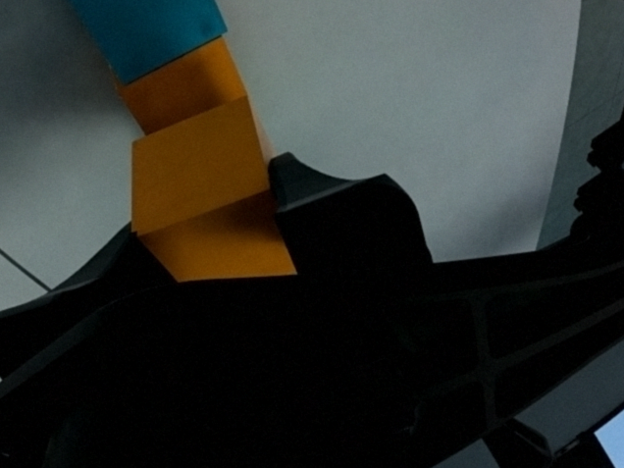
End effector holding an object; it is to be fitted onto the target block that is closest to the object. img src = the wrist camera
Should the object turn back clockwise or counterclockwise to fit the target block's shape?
clockwise
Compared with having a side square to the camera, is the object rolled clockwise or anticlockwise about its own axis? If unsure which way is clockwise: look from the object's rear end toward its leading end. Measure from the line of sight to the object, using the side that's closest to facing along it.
anticlockwise
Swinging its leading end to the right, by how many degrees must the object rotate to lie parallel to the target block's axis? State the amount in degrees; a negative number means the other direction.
-11.5
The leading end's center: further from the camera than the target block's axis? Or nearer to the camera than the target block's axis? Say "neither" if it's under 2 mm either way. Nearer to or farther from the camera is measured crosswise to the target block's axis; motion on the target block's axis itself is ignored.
further
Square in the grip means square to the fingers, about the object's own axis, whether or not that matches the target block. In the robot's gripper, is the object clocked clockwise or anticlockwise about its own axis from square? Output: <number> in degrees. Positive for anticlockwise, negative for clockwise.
2.1
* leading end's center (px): (213, 159)
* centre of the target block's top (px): (191, 104)
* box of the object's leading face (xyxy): [131, 94, 287, 213]
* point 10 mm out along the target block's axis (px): (199, 120)
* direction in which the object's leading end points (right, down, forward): [-0.09, -0.68, 0.73]
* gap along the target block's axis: 23.6 mm
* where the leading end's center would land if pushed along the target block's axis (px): (193, 118)
